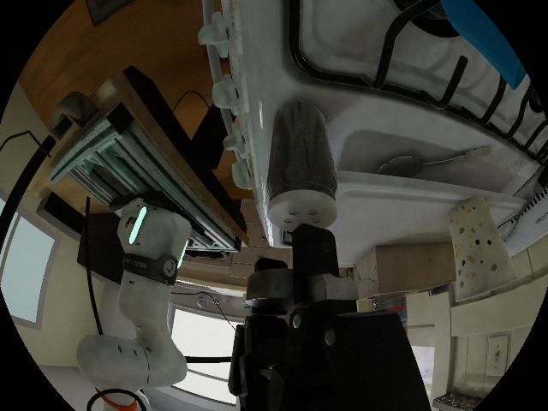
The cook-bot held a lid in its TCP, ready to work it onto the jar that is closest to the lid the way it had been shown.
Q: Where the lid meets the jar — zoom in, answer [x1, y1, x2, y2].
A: [190, 130, 380, 320]
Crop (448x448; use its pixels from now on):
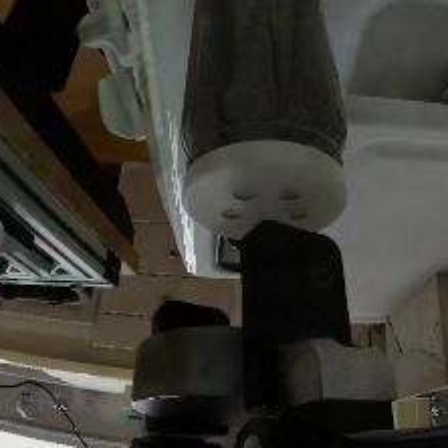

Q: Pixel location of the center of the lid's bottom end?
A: (231, 356)

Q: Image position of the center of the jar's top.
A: (264, 209)

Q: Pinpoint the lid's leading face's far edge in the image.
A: (232, 378)

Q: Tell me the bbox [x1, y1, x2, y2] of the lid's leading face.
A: [137, 324, 325, 378]

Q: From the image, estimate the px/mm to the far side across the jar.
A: 2.0

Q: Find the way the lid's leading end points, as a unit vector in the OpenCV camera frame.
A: [0.06, -0.78, 0.62]

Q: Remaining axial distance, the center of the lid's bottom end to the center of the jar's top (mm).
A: 32.1 mm

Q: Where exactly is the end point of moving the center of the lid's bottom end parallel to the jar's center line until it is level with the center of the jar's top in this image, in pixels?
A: (236, 232)

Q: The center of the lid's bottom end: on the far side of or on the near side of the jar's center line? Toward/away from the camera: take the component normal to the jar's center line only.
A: far side

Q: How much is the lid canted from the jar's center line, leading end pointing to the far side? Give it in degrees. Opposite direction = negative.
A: 6.4

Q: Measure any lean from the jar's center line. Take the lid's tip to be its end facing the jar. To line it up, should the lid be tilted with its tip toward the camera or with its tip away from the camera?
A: Tilt it 6.4° with its tip toward the camera.

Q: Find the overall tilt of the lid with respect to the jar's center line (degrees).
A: 6.5°
